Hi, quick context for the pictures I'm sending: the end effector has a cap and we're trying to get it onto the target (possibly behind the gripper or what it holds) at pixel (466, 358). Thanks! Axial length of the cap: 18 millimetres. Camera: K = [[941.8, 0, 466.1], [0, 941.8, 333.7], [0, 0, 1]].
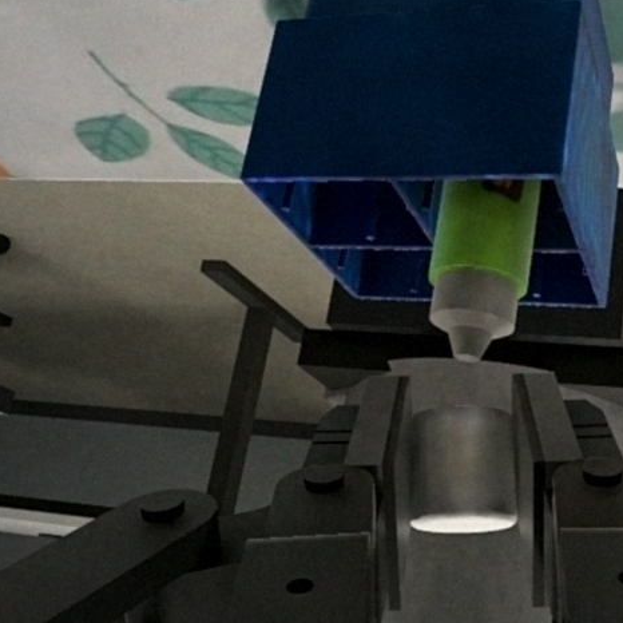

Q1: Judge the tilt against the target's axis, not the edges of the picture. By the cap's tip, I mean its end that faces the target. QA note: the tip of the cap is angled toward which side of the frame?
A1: Left
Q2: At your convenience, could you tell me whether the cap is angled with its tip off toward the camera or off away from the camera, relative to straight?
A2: Away
